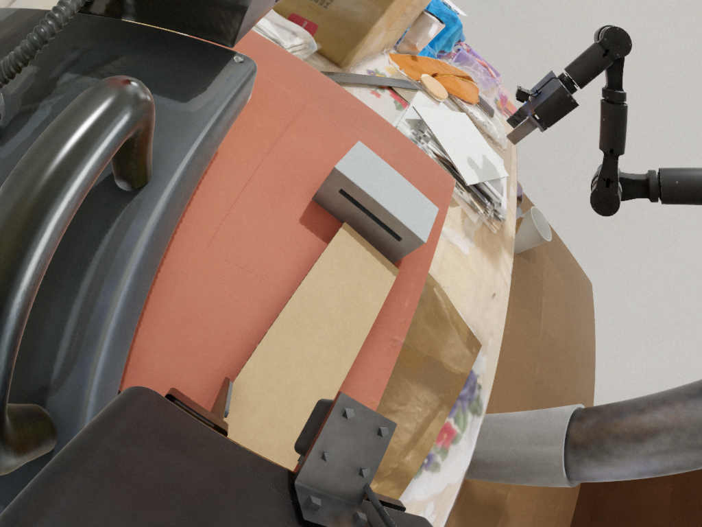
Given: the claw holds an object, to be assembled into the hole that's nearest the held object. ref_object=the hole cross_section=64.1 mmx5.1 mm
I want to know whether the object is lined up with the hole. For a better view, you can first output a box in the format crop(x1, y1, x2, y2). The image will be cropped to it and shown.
crop(100, 100, 500, 500)
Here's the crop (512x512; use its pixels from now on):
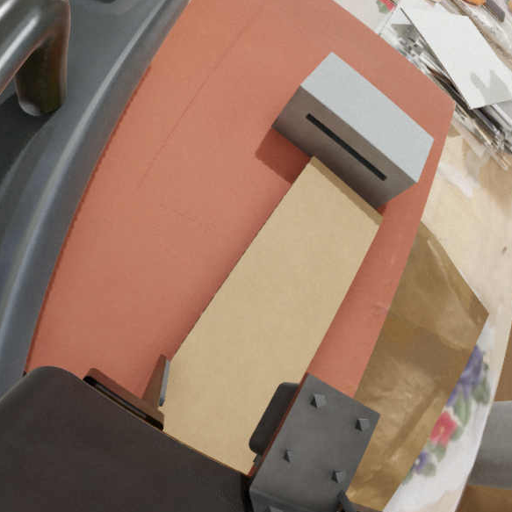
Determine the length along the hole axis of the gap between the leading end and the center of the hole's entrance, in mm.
10.9 mm
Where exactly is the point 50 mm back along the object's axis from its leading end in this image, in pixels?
(313,247)
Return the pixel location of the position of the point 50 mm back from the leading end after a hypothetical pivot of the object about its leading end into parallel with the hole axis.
(315,247)
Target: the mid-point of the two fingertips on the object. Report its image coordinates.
(214,414)
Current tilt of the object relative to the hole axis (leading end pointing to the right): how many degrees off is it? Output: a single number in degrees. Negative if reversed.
1
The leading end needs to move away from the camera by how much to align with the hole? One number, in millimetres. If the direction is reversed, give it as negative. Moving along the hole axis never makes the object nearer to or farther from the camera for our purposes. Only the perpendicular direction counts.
-20.3
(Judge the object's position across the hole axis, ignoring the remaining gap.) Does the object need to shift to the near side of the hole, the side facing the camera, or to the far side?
near
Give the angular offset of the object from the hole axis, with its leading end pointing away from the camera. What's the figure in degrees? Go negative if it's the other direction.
-1
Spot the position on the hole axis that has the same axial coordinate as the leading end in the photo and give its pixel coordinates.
(340,158)
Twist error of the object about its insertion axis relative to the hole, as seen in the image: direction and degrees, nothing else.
clockwise 3°
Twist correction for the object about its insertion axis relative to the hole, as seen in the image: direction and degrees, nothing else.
counterclockwise 3°
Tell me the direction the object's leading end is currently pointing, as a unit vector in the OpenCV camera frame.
[0.44, -0.70, 0.56]
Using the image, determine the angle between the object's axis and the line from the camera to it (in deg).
51°
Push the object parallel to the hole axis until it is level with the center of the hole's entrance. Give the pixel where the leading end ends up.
(354,177)
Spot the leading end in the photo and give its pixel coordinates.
(348,188)
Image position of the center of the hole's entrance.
(347,147)
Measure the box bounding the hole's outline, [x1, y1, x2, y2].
[305, 112, 387, 181]
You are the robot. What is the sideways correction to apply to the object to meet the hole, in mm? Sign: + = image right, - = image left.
-13.9 mm
